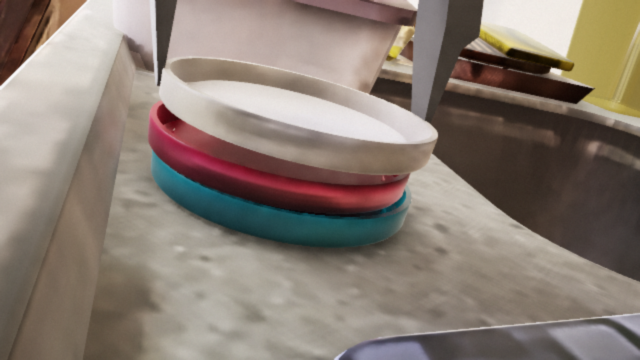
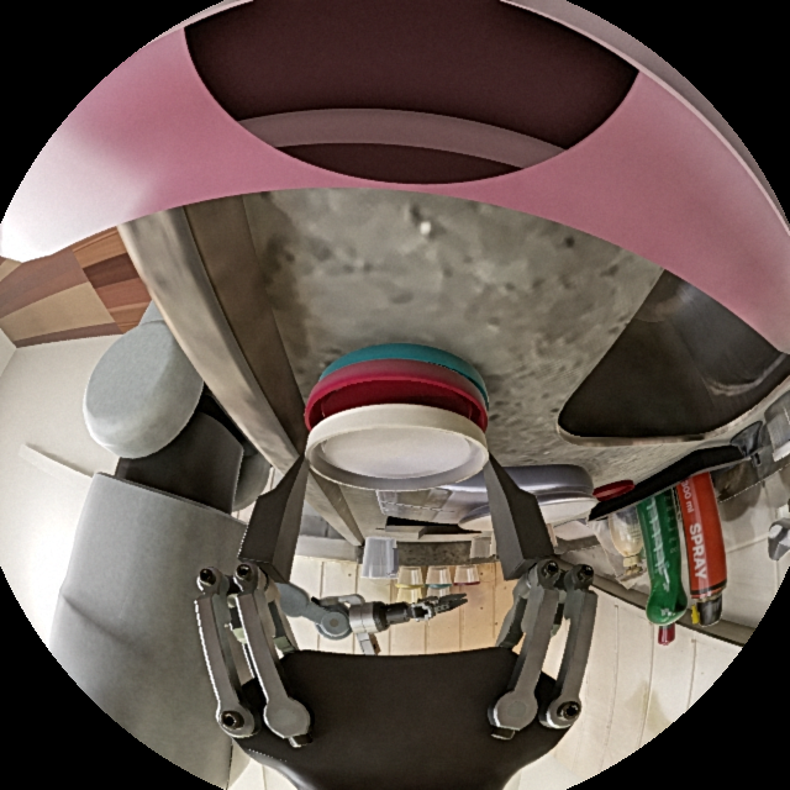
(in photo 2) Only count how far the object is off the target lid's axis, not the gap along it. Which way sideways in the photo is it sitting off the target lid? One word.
right

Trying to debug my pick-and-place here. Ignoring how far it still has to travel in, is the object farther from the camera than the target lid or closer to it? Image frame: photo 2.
Farther

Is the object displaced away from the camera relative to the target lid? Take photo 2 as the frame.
Yes

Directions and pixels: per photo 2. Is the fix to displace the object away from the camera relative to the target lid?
No
